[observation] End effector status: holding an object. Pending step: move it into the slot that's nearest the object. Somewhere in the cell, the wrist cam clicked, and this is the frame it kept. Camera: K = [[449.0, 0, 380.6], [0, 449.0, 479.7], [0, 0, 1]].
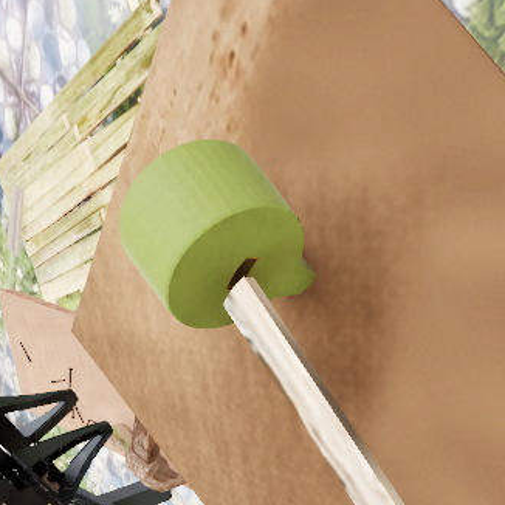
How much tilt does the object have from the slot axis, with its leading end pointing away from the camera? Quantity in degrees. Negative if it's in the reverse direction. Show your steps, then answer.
Leading end at (236, 291)
50 mm back along its center line: (324, 423)
If it were straight, that would be at (331, 417)
The difference has a component of 0.2 px farther from the camera
At about 0.73 px/mm, that's 0.2 / 0.73 = 0.3 mm
Its tail end leans asin(0.3 / 50) = 0° that way
Answer: 0
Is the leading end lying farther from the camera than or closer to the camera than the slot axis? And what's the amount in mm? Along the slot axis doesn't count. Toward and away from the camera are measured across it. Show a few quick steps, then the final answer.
Leading end at (236, 291), slot at (240, 274)
Gap along the axis ≈ 6.0 mm
Pushed straight in, it lands at (225, 276)
Its miss has a component of 7.4 px closer to the camera
Scale that way ≈ 1.91 px/mm
Offset = 7.4 / 1.91 = 3.9 mm
Answer: closer, 3.9 mm
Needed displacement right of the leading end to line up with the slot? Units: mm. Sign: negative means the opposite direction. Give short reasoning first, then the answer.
Leading end at (236, 291), slot at (240, 274)
Gap along the axis ≈ 6.0 mm
Pushed straight in, it lands at (225, 276)
Its miss has a component of 13.4 px left
Scale that way ≈ 3.14 px/mm
Offset = 13.4 / 3.14 = 4.3 mm
Answer: 4.3
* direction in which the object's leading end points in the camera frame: [-0.55, -0.83, 0.04]
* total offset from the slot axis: 5.8 mm
